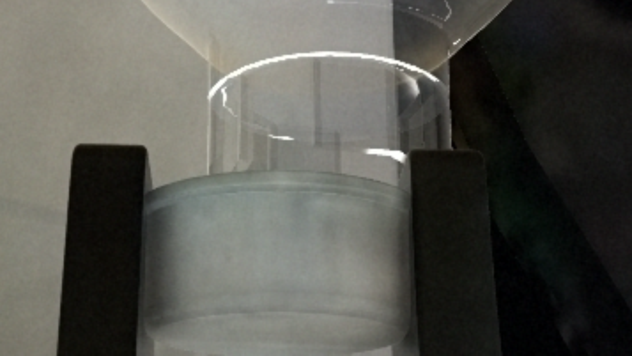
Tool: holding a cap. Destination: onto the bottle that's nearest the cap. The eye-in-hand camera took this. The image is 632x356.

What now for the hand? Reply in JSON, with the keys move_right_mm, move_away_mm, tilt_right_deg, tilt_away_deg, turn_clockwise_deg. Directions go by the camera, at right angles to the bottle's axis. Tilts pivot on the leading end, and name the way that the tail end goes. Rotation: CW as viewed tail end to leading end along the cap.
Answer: {"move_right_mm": 5.3, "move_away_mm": 1.9, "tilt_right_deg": -1, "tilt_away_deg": -1, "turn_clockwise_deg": 0}

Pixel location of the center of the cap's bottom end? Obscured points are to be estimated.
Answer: x=277, y=212

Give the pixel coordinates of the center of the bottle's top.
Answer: x=329, y=180

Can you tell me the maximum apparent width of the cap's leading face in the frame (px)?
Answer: 292 px

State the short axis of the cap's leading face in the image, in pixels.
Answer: 79 px

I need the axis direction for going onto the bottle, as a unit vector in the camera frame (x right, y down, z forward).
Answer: [0.02, -0.91, 0.41]

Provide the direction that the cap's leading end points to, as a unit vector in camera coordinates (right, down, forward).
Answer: [0.01, -0.92, 0.40]

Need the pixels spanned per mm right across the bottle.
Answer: 9.7

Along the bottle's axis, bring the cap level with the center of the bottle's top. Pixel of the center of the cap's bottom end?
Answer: x=277, y=173

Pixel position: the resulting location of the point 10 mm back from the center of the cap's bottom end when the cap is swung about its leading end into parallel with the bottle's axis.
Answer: x=276, y=311
